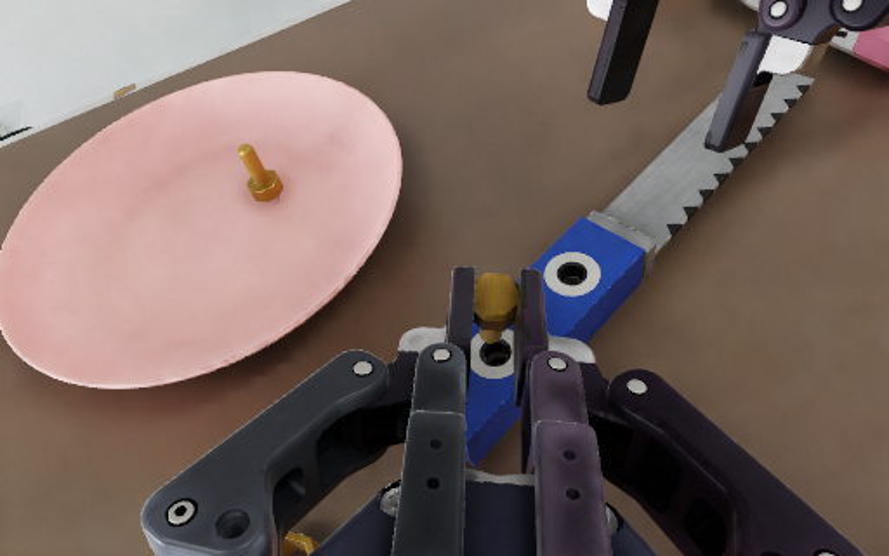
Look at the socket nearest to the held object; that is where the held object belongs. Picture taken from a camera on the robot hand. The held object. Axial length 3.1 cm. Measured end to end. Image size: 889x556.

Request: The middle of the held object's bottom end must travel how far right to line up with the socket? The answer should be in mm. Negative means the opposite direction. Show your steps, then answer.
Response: Bottom at x=490, y=334, socket at x=495, y=352
Gap along the axis ≈ 12.4 mm
Pushed straight in, it lands at x=494, y=352
Its miss has a component of 1.0 px left
Scale that way ≈ 2.8 px/mm
Offset = 1.0 / 2.8 = 0.4 mm
Answer: 0.4
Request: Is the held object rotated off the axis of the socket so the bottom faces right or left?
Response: left
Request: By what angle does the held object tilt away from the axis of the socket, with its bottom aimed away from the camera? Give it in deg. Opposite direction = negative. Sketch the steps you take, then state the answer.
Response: Bottom at x=490, y=334
30 mm back along its center line: x=495, y=295
If it were straight, that would be at x=478, y=283
The difference has a component of 14.4 px closer to the camera
At about 2.68 px/mm, that's 14.4 / 2.68 = 5.4 mm
Its back end leans asin(5.4 / 30) = 10° that way, so its bottom points farther from the camera
Answer: 10
